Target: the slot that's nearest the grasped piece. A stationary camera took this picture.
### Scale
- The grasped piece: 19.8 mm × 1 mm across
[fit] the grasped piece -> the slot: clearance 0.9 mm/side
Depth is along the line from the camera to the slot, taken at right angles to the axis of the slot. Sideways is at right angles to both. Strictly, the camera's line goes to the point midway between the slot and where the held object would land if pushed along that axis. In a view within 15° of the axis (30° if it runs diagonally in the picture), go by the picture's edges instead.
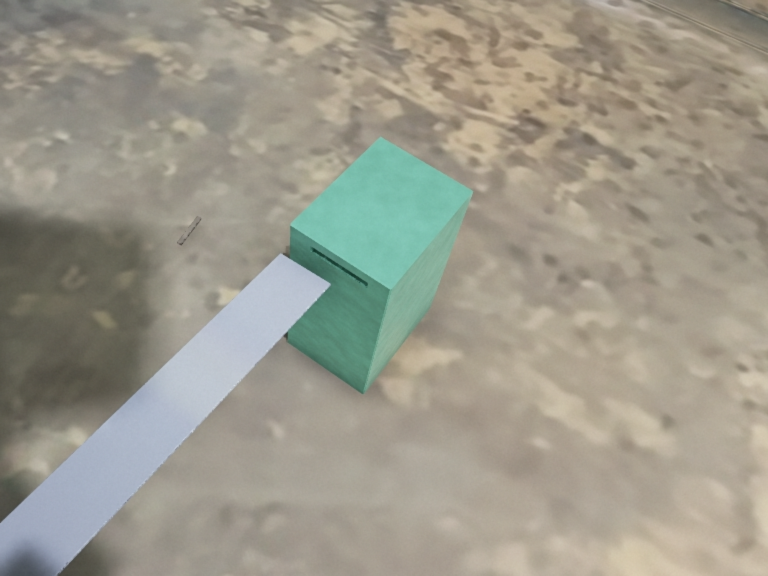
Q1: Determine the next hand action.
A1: Roll the grasped piece 5° clockwise, as seen from its rear end. Shift the grasped piece 7 mm right and 7 mm to the near side. Then guide it straight in.
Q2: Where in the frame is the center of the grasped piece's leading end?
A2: [305, 269]
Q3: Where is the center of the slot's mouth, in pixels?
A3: [338, 266]
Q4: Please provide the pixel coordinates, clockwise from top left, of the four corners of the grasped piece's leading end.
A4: [280, 253], [330, 283], [330, 285], [281, 255]
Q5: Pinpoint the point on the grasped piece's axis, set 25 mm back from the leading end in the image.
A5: [251, 323]
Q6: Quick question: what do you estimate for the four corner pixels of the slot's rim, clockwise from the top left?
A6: [310, 245], [368, 283], [366, 288], [309, 251]
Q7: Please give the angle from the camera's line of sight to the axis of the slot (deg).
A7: 60°
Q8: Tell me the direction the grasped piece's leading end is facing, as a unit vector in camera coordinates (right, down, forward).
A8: [0.57, -0.65, 0.50]
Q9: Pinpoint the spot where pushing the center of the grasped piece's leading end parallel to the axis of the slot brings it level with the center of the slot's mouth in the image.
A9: [313, 260]
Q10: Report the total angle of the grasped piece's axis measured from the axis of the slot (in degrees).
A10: 1°
